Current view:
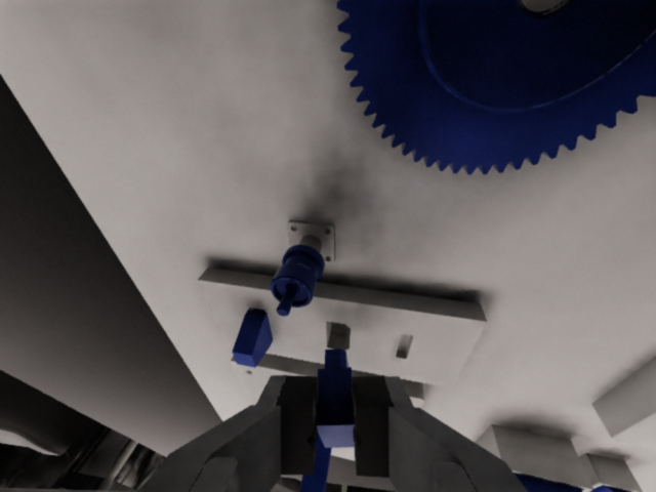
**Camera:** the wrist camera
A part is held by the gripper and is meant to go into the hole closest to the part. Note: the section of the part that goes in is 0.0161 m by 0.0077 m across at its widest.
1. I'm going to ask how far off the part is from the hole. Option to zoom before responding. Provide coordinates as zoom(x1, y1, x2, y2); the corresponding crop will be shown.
zoom(230, 250, 450, 470)
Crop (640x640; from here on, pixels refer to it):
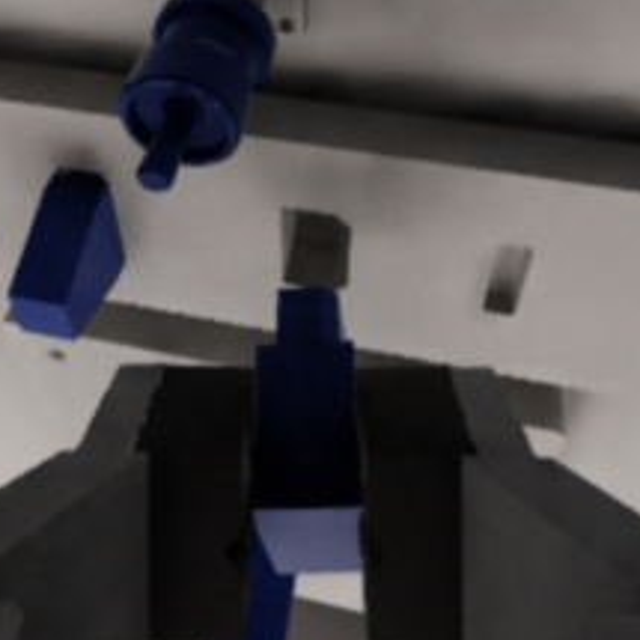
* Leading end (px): (314, 319)
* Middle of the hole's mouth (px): (315, 253)
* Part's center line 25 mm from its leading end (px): (316, 539)
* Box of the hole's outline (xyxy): [280, 208, 350, 291]
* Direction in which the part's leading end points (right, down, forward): [0.02, -0.60, 0.80]
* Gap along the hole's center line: 13.0 mm
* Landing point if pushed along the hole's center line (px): (329, 238)
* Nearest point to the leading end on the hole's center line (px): (299, 333)
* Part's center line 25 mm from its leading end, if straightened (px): (275, 532)

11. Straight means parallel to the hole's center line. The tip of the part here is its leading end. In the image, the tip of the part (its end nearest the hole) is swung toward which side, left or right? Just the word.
left

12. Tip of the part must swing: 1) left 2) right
2

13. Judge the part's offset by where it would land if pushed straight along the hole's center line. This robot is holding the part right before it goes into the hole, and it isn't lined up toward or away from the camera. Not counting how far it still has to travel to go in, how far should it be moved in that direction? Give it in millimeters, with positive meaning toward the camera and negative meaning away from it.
-4.4 mm

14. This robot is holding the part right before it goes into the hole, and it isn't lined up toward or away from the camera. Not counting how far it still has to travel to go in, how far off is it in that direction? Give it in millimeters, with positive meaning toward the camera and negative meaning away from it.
+4.4 mm

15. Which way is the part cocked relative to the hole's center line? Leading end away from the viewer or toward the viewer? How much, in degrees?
0 degrees

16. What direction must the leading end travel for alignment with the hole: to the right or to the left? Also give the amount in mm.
Left, 1.7 mm

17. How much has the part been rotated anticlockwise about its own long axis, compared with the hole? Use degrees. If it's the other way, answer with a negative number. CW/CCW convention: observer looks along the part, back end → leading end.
8

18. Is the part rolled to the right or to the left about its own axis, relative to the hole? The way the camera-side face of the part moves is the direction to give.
Left
